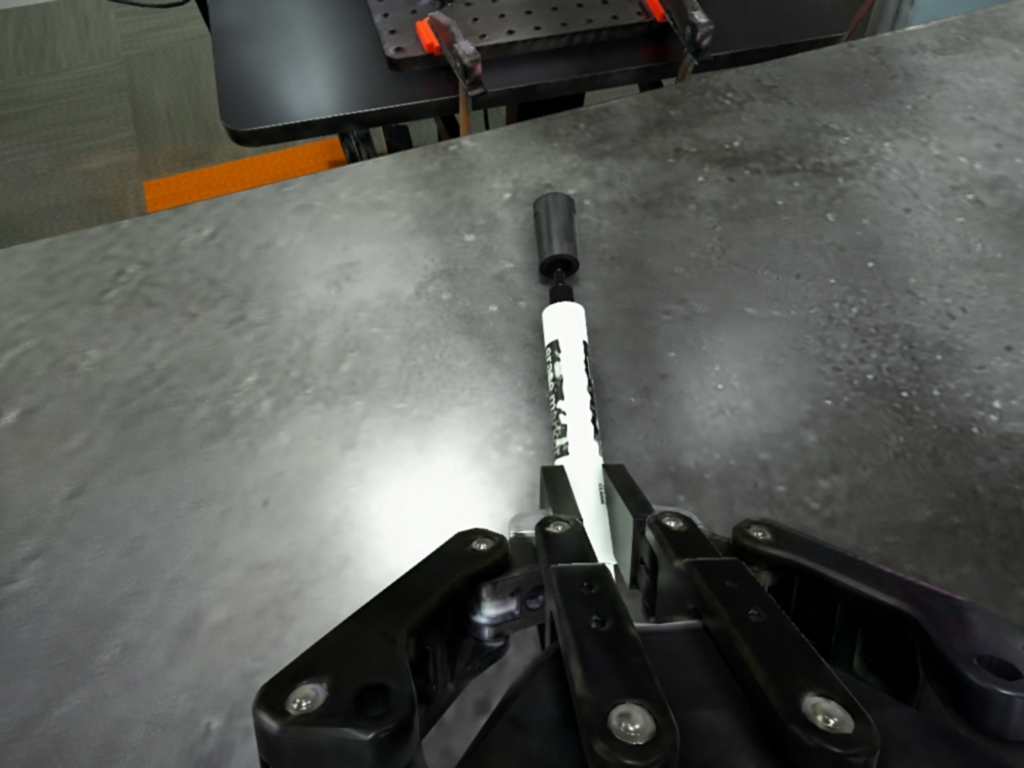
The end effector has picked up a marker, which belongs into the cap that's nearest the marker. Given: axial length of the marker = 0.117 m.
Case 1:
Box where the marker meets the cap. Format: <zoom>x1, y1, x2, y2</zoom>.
<zoom>510, 230, 620, 340</zoom>
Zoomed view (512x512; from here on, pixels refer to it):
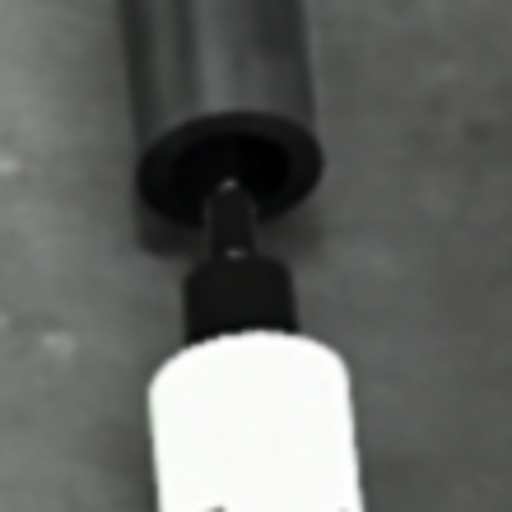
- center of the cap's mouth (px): [229, 172]
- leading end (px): [226, 182]
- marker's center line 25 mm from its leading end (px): [252, 432]
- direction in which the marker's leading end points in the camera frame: [-0.04, -0.90, 0.43]
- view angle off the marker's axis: 52 deg
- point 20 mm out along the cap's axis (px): [249, 368]
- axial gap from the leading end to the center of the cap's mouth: 2 mm
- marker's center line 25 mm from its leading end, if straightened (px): [251, 433]
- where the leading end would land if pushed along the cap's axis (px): [224, 161]
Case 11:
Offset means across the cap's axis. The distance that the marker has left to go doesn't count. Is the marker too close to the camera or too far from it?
Too close
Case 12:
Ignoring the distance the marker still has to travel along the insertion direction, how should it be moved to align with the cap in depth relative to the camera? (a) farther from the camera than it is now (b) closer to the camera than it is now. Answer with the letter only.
a
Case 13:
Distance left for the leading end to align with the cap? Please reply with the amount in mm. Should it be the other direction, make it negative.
0
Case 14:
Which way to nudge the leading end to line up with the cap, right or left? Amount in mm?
0 mm
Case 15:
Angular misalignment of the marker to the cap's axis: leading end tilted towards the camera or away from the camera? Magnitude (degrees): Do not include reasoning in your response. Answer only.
0 deg
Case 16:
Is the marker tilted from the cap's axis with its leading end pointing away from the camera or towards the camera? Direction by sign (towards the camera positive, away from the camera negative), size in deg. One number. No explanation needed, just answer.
0
